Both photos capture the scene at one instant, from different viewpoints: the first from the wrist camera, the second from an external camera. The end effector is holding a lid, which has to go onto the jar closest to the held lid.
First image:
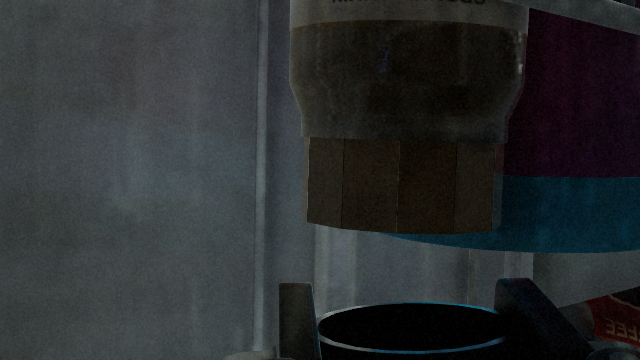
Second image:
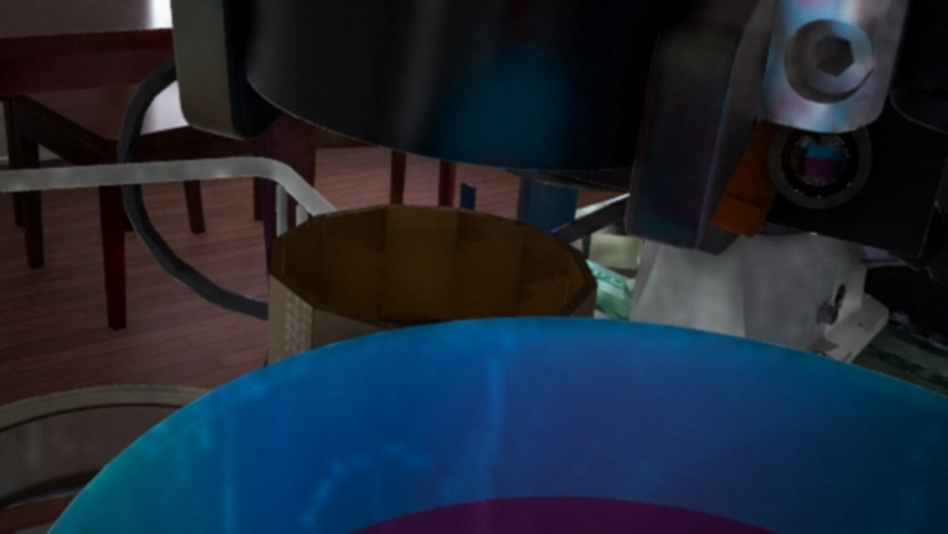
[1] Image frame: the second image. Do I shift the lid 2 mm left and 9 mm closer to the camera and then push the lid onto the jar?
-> Not yet. That move goes the wrong way. Swing the lid's tail end 4° left, pivoting on its leading end. Move the lid 2 mm left and 9 mm farther from the camera. Then push it straight on.
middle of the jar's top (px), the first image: (400, 221)
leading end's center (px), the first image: (412, 324)
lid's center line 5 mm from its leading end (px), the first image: (413, 348)
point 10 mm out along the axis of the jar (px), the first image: (398, 273)
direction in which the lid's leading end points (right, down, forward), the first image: [-0.04, -1.00, -0.06]
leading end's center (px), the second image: (465, 95)
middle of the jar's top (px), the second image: (434, 260)
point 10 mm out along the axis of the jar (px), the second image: (441, 178)
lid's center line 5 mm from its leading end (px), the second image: (472, 47)
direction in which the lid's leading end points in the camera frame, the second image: [-0.16, 0.91, 0.40]
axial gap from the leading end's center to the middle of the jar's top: 22 mm
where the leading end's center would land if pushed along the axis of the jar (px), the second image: (449, 294)
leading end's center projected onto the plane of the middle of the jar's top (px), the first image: (417, 217)
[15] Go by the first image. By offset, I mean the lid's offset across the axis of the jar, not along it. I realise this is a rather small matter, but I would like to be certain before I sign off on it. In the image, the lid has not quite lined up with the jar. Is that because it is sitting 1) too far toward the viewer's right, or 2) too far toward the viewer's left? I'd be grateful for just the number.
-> 1
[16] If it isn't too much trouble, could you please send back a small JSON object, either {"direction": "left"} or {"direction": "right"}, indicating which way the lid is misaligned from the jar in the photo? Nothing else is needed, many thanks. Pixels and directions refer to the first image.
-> {"direction": "right"}
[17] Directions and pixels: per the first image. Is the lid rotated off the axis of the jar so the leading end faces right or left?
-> left
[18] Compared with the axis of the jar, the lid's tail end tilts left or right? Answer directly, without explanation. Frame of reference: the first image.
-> right
